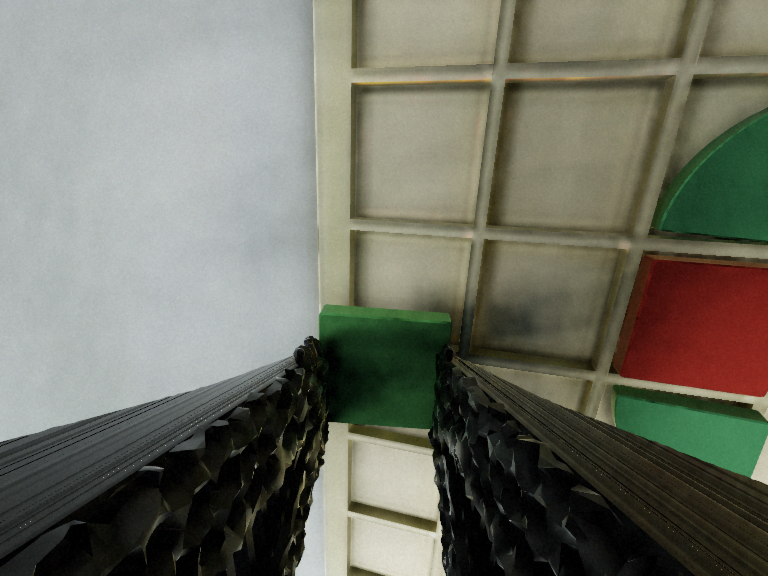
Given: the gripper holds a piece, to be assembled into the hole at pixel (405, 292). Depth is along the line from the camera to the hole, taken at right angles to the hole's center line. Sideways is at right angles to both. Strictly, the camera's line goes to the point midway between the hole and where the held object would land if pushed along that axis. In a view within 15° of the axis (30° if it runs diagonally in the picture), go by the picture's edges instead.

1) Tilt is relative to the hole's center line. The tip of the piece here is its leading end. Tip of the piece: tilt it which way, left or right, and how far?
11° to the right
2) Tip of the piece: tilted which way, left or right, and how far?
11° to the left
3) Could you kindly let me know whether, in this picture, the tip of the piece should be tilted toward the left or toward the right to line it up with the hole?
The tip should be tilted toward the right.
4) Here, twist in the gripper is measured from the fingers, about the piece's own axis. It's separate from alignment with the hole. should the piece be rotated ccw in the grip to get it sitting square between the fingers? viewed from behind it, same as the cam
yes
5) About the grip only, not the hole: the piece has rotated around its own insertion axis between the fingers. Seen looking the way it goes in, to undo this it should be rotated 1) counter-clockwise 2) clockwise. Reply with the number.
1
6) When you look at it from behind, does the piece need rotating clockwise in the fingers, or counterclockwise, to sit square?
counterclockwise
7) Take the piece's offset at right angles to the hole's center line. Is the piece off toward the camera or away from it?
away
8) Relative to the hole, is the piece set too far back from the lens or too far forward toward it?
Too far back from the lens, 12.6 mm.
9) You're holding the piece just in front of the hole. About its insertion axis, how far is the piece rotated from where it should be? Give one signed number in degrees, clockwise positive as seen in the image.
+2°
